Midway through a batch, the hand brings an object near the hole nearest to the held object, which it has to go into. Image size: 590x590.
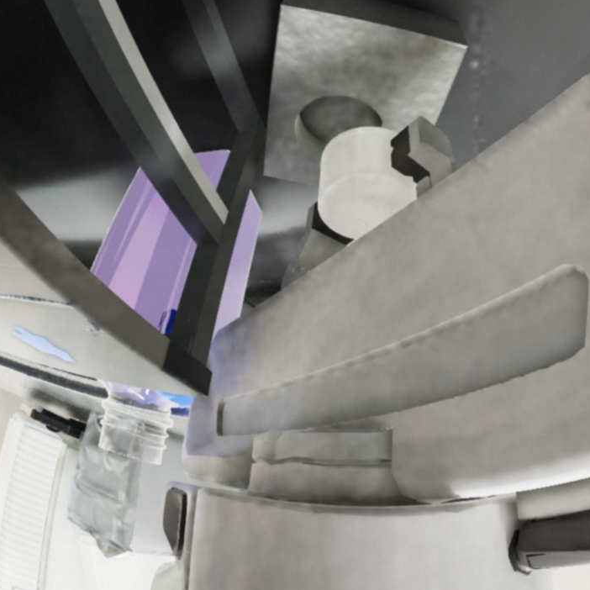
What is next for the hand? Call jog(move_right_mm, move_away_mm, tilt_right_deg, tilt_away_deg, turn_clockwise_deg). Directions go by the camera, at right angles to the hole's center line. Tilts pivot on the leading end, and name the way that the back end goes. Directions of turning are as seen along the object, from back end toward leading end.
jog(-15.1, 12.9, 0, 0, 0)
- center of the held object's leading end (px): (370, 164)
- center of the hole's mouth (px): (339, 132)
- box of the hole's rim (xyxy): [294, 95, 384, 164]
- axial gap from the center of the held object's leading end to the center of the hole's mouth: 35.0 mm
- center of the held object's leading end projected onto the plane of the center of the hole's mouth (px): (371, 113)
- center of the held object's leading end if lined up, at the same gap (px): (333, 183)
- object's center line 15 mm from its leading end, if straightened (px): (369, 191)
